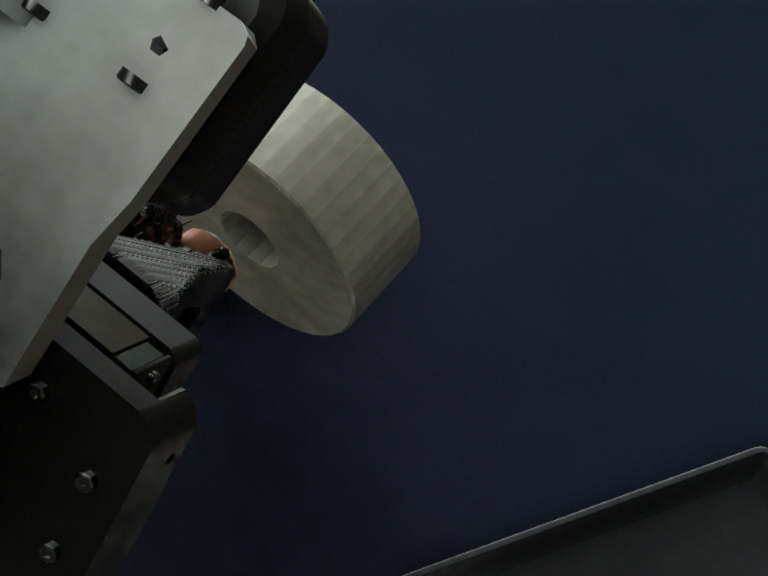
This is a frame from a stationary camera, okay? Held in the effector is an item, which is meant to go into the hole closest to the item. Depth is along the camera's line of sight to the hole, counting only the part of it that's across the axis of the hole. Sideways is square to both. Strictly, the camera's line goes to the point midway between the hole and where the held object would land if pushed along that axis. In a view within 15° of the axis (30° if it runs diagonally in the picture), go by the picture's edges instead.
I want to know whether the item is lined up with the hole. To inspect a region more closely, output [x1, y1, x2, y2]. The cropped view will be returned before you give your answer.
[100, 130, 290, 320]
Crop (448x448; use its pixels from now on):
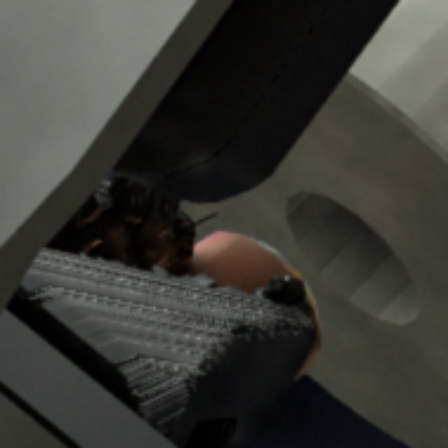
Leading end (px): (275, 289)
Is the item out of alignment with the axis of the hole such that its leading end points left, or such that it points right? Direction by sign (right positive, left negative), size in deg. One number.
6
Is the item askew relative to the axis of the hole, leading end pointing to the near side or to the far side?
Far side
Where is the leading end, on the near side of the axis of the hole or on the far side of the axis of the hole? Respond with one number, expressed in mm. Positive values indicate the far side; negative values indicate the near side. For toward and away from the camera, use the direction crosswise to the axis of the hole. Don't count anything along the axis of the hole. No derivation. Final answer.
-4.6
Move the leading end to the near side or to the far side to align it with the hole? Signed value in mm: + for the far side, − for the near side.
4.6
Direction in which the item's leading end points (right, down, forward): [0.61, -0.54, 0.58]
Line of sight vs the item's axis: 58 degrees
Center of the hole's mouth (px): (352, 258)
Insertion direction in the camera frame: [0.61, -0.66, 0.44]
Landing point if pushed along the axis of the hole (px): (342, 221)
